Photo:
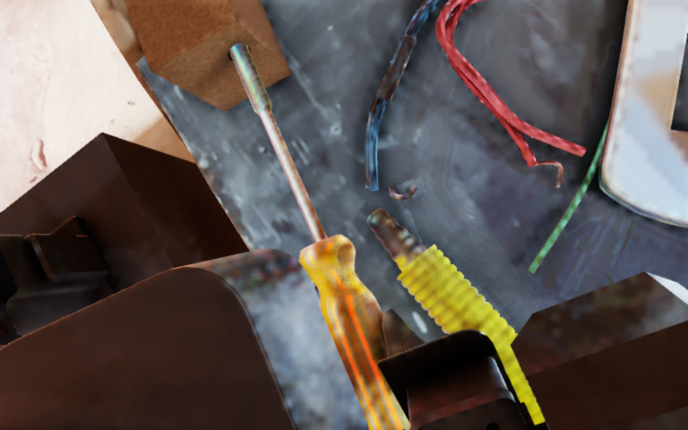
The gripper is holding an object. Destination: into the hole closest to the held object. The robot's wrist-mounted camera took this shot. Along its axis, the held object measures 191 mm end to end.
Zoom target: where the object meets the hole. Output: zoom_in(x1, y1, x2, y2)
zoom_in(190, 0, 300, 110)
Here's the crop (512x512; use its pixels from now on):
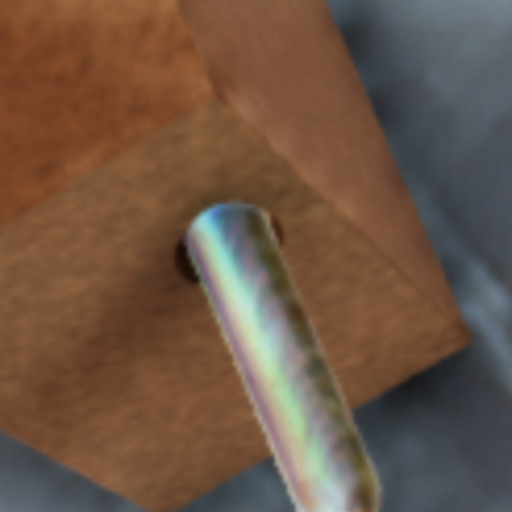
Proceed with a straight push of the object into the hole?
No. Shift the object 6.9 mm away from the camera. Then guide it straight in.
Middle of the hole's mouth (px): (229, 248)
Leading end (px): (224, 227)
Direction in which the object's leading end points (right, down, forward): [-0.39, -0.91, 0.15]
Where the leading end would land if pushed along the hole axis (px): (218, 210)
